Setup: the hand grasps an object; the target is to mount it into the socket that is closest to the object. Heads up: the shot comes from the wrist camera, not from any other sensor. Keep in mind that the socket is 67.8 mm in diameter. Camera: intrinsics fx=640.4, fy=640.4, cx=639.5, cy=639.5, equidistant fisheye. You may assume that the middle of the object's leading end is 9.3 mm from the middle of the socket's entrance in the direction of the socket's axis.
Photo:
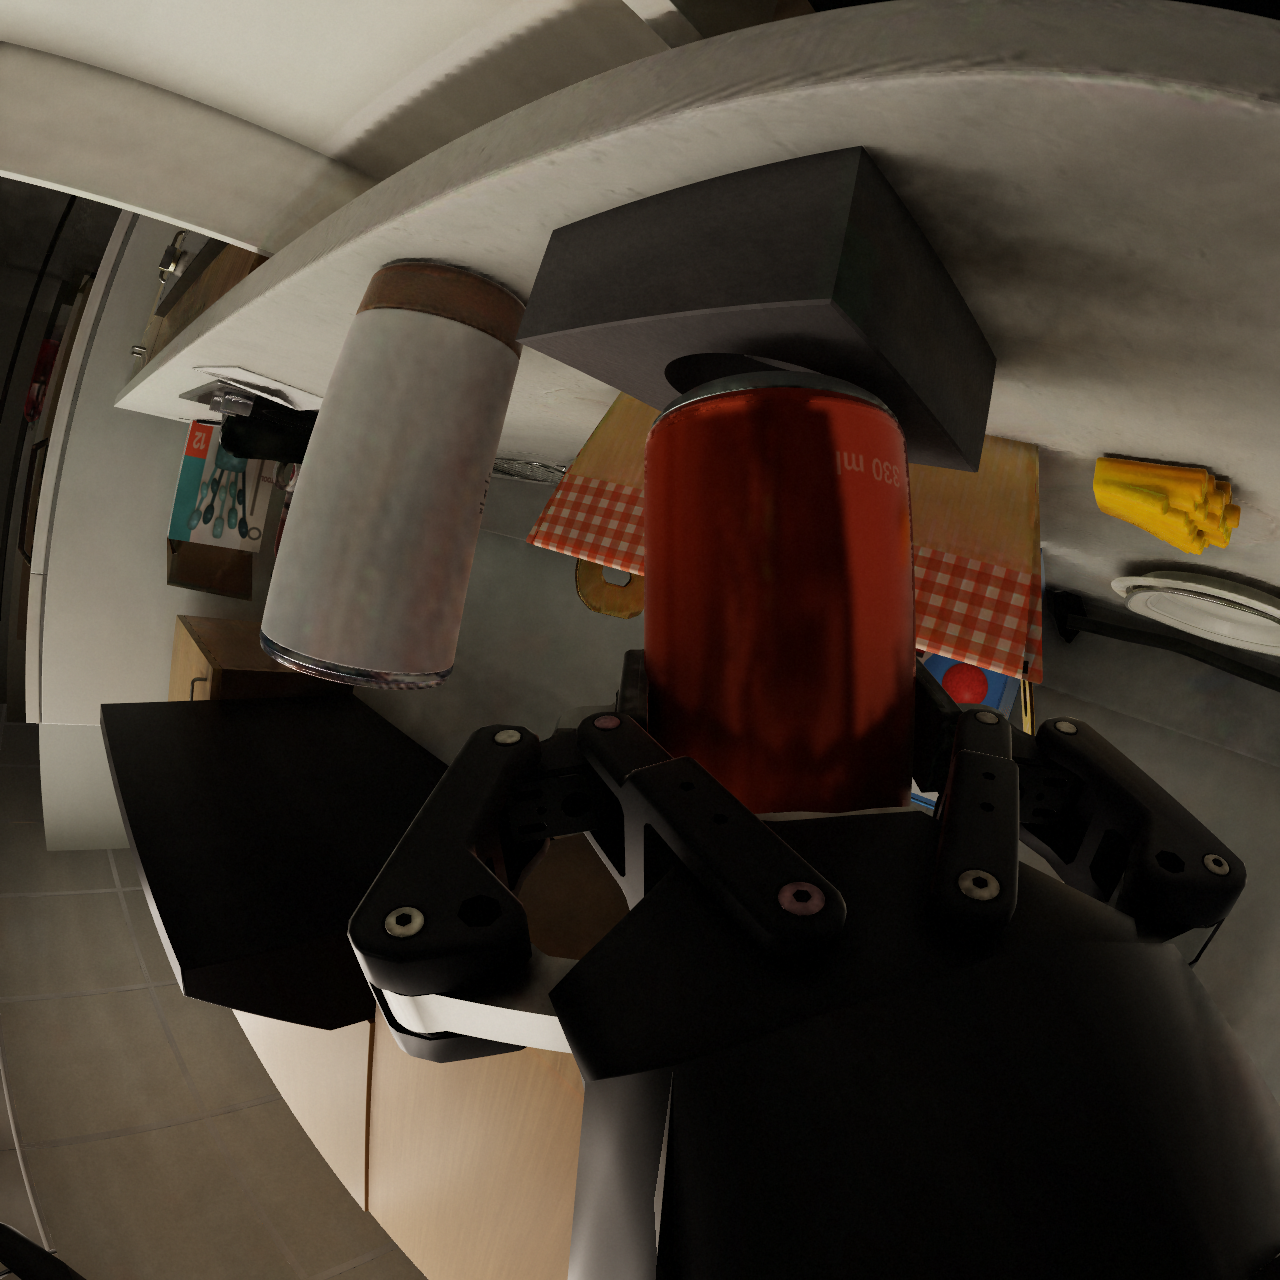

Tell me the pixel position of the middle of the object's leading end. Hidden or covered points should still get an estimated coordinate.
[773, 411]

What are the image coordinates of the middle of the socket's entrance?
[777, 402]

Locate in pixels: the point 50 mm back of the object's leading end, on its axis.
[780, 605]

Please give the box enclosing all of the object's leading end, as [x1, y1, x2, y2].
[666, 366, 879, 443]

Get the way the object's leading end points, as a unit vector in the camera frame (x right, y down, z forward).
[0.00, -1.00, 0.02]

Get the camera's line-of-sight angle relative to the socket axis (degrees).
72°

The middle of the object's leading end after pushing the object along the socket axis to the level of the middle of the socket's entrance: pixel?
[781, 378]

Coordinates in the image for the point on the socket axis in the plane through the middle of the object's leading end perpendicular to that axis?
[770, 431]

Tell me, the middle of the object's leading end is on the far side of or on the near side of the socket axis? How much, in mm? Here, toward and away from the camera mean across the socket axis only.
near side, 21 mm

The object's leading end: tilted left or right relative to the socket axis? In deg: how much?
left, 16°

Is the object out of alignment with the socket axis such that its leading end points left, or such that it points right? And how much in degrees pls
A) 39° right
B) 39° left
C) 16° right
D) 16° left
D

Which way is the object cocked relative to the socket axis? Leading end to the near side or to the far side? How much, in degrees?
far side, 5°
